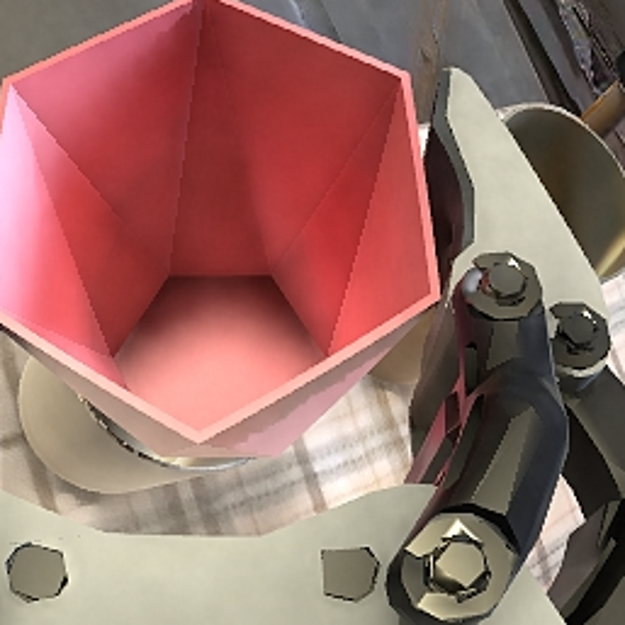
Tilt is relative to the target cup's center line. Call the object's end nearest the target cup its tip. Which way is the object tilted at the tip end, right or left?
Right
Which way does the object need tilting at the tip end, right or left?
Left
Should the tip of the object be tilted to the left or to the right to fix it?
The tip should be tilted to the left.
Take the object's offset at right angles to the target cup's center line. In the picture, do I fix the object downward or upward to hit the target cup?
Fix it upward in the picture.
